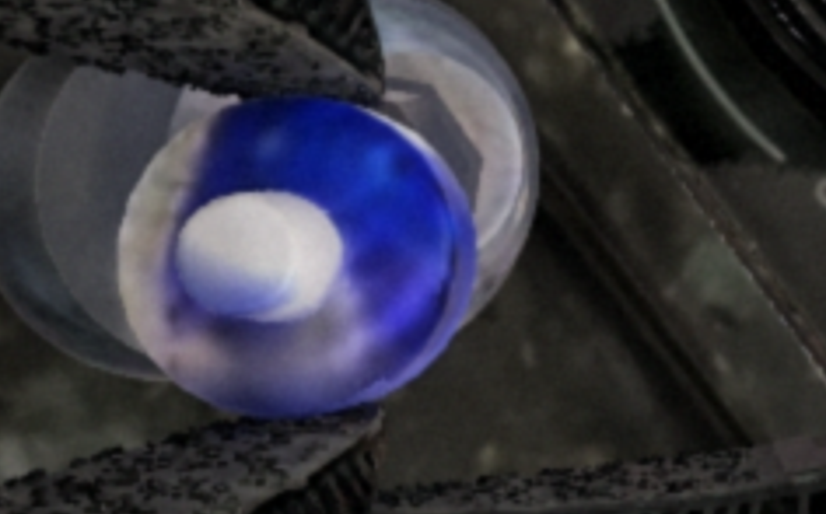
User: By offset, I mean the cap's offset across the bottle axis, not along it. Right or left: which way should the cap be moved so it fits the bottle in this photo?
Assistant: right
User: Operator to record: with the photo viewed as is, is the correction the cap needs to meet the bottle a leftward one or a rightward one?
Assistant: Rightward
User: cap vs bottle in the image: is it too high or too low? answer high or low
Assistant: low
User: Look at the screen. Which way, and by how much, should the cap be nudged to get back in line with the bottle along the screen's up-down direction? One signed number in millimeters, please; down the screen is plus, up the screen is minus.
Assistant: -7.4 mm
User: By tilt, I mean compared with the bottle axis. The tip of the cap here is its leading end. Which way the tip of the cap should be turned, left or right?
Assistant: It should be turned to the left.
